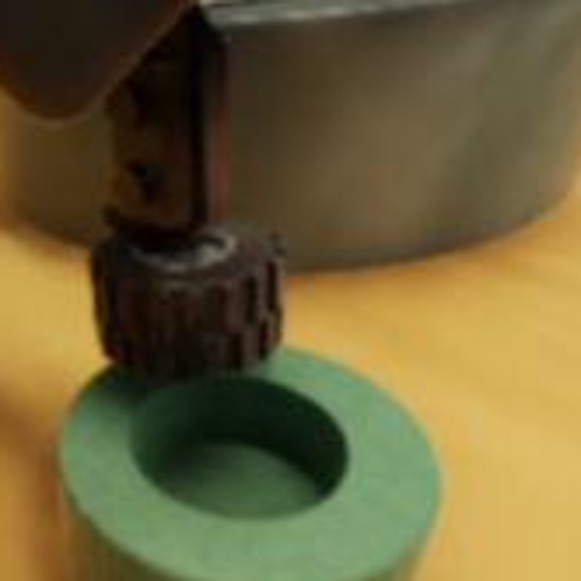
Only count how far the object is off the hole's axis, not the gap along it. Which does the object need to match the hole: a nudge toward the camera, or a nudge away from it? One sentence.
It needs a nudge toward the camera.
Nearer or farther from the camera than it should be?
farther
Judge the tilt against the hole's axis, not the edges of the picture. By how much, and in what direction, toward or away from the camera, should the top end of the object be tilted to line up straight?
4° toward the camera
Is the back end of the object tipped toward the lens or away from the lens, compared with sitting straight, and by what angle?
Away from the lens, 4°
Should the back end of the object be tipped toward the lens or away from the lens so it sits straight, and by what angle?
Toward the lens, 4°
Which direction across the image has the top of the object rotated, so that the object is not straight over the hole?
Left
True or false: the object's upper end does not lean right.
true
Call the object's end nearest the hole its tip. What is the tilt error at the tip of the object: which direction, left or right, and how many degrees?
Right, 4°
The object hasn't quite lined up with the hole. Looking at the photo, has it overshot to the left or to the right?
It has overshot to the left.
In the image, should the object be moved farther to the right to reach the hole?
Yes
